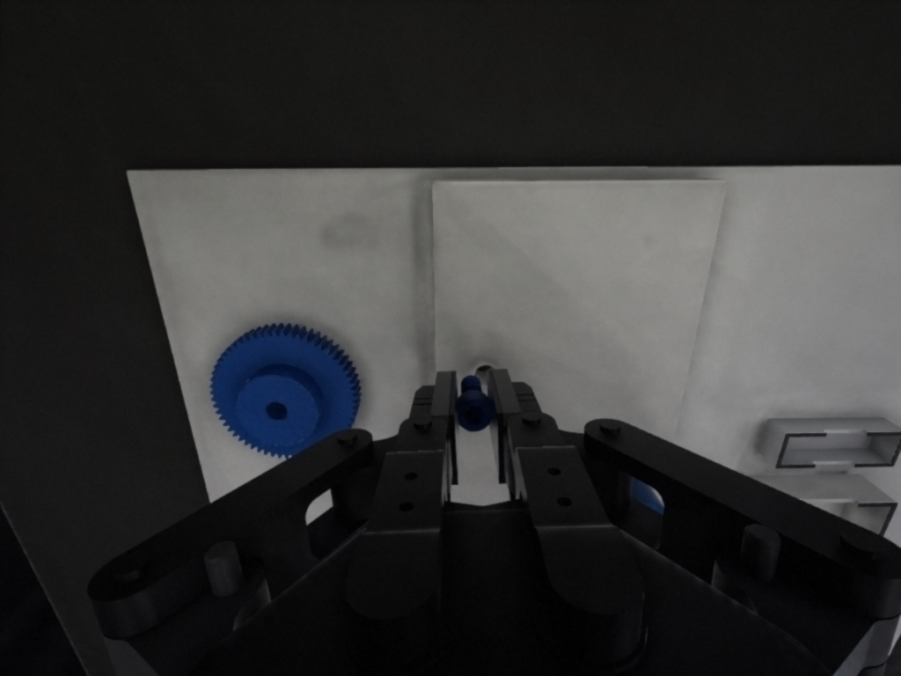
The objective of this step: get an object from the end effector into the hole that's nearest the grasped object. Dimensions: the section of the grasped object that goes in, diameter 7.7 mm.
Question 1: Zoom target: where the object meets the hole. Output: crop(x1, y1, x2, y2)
crop(410, 340, 510, 440)
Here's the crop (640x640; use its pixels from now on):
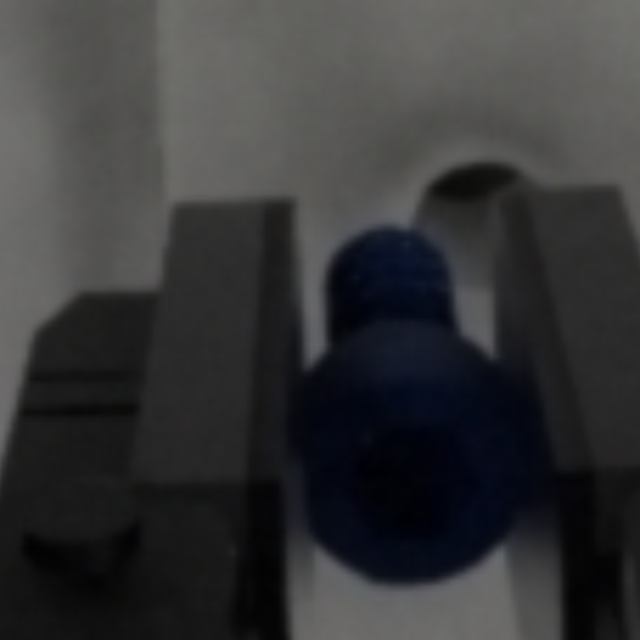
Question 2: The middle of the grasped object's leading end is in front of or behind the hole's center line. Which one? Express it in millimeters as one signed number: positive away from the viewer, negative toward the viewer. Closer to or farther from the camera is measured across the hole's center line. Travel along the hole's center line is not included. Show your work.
Leading end at [386, 284], hole at [482, 229]
Gap along the axis ≈ 10.0 mm
Pushed straight in, it lands at [377, 211]
Its miss has a component of 34.0 px toward the viewer
Scale that way ≈ 14.05 px/mm
Offset = 34.0 / 14.05 = 2.4 mm
Answer: -2.4
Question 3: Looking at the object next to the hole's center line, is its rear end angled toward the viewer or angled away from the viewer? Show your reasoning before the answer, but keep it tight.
Leading end at [386, 284]
20 mm back along its center line: [404, 429]
If it were straight, that would be at [408, 456]
The difference has a component of 26.5 px toward the viewer
At about 16.07 px/mm, that's 26.5 / 16.07 = 1.6 mm
Its rear end leans asin(1.6 / 20) = 5° that way, so its leading end points away from the viewer
Answer: toward
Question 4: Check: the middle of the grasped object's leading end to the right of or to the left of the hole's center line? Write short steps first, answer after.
Leading end at [386, 284], hole at [482, 229]
Gap along the axis ≈ 10.0 mm
Pushed straight in, it lands at [377, 211]
Its miss has a component of 100.5 px to the left
Scale that way ≈ 15.69 px/mm
Offset = 100.5 / 15.69 = 6.4 mm
Answer: left
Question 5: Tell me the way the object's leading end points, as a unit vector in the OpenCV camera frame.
[-0.01, -0.30, 0.96]
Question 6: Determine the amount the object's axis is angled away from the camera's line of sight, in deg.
23
